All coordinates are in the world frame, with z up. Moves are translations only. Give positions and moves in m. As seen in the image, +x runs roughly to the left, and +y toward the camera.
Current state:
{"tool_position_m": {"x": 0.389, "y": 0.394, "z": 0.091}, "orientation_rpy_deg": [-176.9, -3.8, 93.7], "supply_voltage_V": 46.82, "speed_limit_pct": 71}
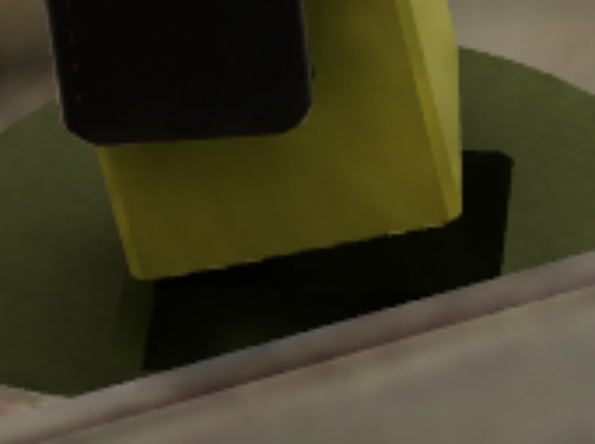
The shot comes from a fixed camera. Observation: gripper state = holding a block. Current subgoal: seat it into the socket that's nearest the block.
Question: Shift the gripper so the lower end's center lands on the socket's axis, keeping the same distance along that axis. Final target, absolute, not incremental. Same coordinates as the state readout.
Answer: {"x": 0.388, "y": 0.395, "z": 0.091}

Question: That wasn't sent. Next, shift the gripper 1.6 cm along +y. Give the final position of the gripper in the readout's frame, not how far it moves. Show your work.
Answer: Now at {"x": 0.389, "y": 0.394, "z": 0.091}
Move by {"x": 0.000, "y": 0.016, "z": 0.000}
x: 0.389 + 0.000 = 0.389
y: 0.394 + 0.016 = 0.410
z: 0.091 + 0.000 = 0.091
Answer: {"x": 0.389, "y": 0.410, "z": 0.091}
